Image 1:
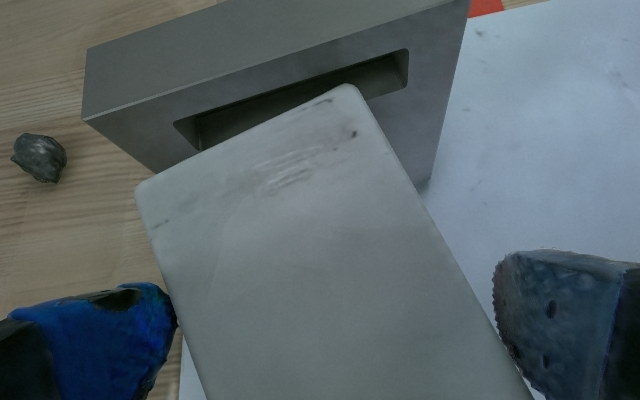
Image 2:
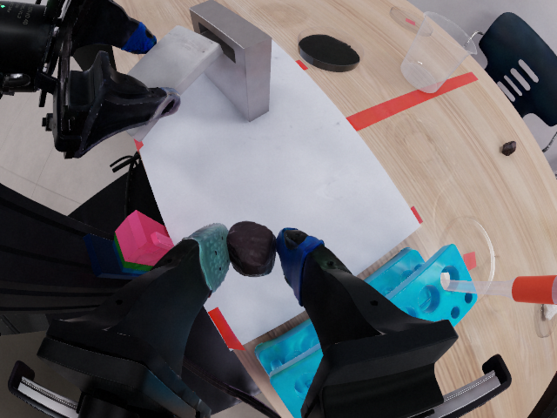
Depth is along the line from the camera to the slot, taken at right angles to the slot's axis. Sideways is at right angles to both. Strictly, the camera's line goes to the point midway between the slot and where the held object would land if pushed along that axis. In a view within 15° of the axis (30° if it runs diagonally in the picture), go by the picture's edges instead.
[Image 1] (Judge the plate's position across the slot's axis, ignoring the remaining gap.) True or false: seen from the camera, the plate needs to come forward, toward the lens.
True
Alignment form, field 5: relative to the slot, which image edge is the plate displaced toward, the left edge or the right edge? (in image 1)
Left edge
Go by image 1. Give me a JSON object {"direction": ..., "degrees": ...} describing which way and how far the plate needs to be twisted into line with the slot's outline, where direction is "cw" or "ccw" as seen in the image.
{"direction": "ccw", "degrees": 2.6}
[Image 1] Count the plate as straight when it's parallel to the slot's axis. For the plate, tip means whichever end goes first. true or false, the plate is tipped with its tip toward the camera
true
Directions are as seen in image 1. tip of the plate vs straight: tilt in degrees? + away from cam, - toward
-10.4°
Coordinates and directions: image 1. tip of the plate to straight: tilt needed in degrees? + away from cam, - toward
+10.4°
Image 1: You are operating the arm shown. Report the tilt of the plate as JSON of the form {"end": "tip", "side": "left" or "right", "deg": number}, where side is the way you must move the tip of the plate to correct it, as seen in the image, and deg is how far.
{"end": "tip", "side": "right", "deg": 13.3}
